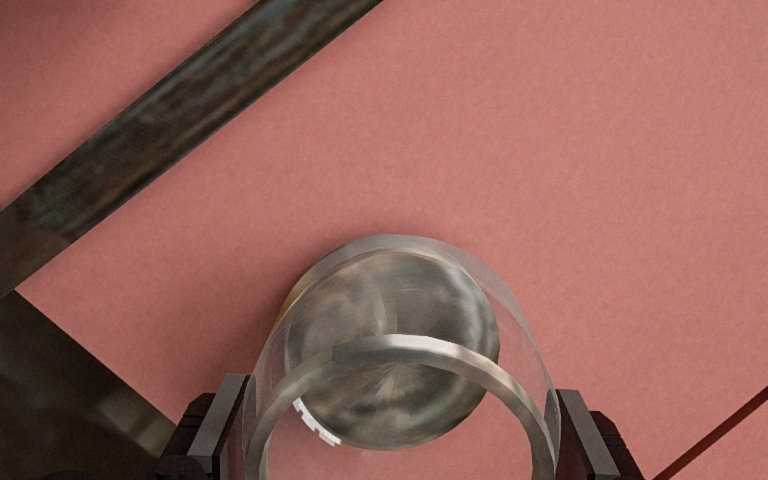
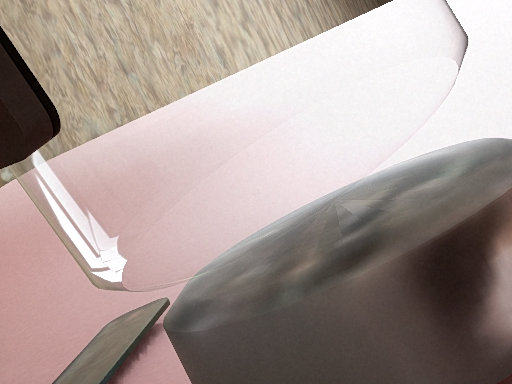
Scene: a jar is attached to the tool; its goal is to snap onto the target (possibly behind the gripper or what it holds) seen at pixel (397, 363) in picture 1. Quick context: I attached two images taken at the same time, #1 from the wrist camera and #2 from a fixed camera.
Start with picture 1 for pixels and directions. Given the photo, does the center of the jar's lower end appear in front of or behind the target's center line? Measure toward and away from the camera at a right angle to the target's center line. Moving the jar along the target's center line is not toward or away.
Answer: In front
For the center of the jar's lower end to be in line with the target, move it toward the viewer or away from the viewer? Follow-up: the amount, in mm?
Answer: 7.0 mm away
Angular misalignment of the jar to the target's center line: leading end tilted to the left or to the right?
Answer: Right
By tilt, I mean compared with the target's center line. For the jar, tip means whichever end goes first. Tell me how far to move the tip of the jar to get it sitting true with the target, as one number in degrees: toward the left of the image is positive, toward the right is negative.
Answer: 10°
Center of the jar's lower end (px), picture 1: (401, 353)
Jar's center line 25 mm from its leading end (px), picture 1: (400, 396)
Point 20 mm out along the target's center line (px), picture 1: (408, 395)
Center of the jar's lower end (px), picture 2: (285, 169)
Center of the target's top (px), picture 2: (333, 203)
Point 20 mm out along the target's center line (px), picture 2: (281, 95)
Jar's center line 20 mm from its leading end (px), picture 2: (221, 73)
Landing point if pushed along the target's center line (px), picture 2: (305, 210)
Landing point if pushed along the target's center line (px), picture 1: (396, 342)
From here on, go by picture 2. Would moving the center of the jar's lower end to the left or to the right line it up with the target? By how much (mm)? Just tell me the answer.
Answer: 4.8 mm right
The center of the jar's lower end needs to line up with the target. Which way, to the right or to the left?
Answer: Right
